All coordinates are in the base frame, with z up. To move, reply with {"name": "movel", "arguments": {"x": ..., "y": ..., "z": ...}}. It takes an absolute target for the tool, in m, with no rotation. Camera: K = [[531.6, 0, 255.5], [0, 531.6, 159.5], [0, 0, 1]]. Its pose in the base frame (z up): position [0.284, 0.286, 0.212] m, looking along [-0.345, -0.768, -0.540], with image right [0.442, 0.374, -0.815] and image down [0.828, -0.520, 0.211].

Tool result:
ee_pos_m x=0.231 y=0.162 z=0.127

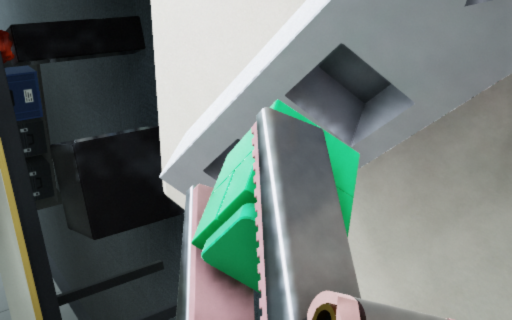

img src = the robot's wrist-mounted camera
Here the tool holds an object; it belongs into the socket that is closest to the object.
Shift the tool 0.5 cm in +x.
{"name": "movel", "arguments": {"x": 0.236, "y": 0.162, "z": 0.127}}

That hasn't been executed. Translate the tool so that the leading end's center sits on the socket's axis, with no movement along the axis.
{"name": "movel", "arguments": {"x": 0.238, "y": 0.169, "z": 0.121}}
